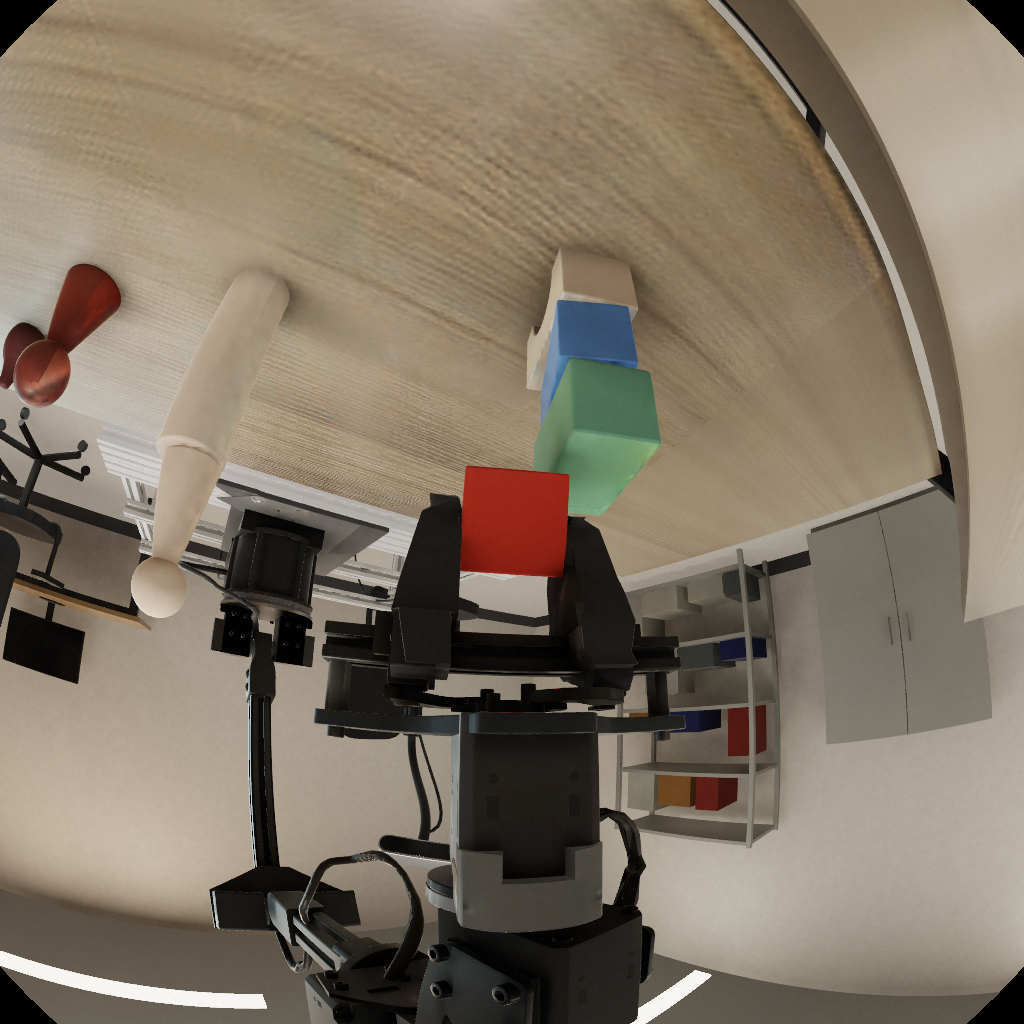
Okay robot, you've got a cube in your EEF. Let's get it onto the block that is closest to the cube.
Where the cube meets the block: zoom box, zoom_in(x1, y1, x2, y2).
zoom_in(250, 230, 760, 740)
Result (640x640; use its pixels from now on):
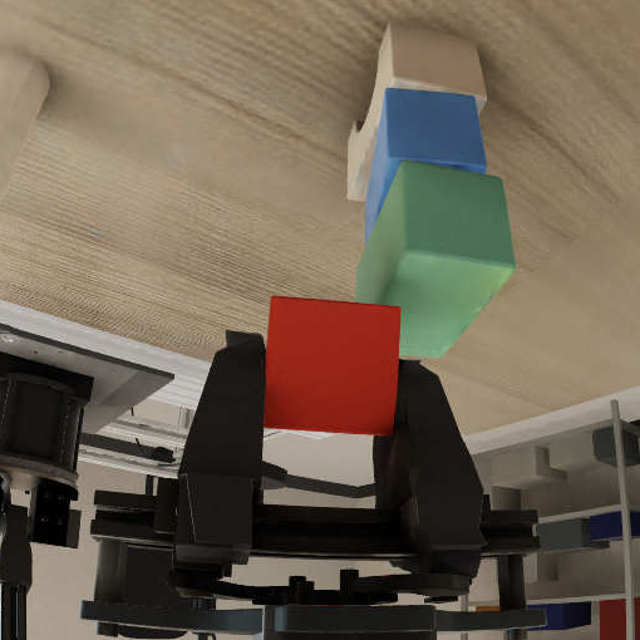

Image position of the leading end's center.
(329, 312)

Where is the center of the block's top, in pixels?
(426, 316)

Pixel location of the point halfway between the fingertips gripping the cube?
(324, 361)

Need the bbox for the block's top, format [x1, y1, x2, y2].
[353, 253, 520, 360]

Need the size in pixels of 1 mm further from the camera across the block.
1.7

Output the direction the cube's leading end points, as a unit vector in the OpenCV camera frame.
[0.06, -0.99, 0.13]

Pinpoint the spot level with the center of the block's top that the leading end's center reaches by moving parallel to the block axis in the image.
(330, 290)

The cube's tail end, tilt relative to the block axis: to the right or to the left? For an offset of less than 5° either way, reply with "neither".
neither

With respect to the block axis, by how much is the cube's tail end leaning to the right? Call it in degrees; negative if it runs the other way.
-3

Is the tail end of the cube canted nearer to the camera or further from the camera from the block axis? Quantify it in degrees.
16° further

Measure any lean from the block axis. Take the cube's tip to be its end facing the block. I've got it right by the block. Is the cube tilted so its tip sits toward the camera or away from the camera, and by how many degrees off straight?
Tip toward the camera, 16°

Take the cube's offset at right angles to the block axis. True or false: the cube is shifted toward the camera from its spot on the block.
True

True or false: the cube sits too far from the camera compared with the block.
False

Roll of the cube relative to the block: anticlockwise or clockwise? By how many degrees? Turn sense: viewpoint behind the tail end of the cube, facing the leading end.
2° anticlockwise

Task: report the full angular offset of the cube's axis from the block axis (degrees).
16
